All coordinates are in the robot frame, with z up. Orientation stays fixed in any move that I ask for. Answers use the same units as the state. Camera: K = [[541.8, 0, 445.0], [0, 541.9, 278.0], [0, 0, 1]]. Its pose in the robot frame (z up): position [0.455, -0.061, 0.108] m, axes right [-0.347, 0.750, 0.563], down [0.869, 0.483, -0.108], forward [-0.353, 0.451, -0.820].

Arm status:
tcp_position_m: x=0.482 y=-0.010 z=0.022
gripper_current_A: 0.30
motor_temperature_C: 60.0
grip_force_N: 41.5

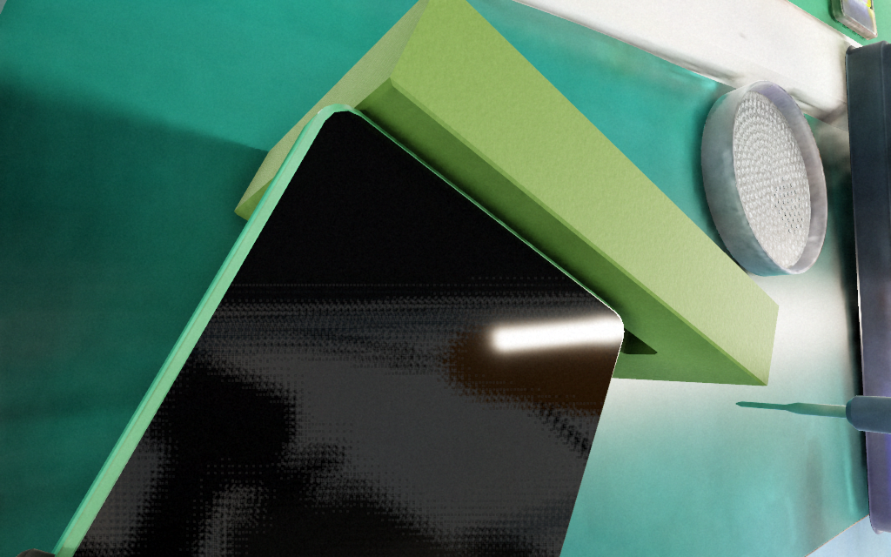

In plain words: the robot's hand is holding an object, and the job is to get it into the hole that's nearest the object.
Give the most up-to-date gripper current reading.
0.30 A

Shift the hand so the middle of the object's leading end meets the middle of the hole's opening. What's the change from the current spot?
x=-0.002 y=0.023 z=-0.011
